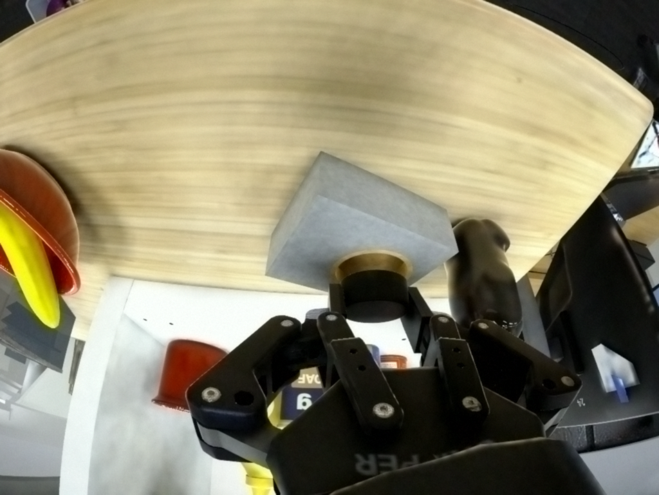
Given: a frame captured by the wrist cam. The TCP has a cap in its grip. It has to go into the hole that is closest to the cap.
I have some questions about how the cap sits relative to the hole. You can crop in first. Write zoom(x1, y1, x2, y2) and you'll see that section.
zoom(310, 220, 470, 380)
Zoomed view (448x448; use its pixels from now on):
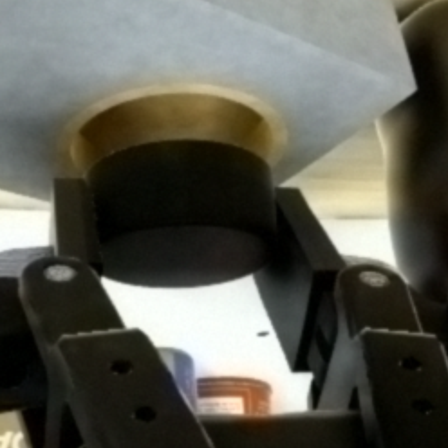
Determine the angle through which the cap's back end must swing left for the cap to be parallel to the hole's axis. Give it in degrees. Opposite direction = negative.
-1
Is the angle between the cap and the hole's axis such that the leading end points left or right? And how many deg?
Right, 1°
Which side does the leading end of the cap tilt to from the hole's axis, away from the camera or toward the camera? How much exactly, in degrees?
Toward, 3°
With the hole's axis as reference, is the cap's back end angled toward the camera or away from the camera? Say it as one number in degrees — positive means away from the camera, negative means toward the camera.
3
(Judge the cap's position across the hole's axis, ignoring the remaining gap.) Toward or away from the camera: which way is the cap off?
Toward the camera
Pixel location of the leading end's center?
(177, 183)
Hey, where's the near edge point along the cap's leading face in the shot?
(174, 138)
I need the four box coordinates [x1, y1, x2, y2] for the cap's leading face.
[82, 138, 272, 220]
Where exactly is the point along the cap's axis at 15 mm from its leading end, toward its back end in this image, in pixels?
(180, 252)
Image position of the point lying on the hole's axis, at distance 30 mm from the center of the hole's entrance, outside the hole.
(180, 279)
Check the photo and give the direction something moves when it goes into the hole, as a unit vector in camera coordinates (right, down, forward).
[0.02, -0.81, 0.59]
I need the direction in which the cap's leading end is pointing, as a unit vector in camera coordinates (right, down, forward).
[0.03, -0.84, 0.54]
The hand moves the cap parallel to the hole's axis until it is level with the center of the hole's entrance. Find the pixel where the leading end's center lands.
(174, 135)
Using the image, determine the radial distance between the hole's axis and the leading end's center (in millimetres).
6.3 mm
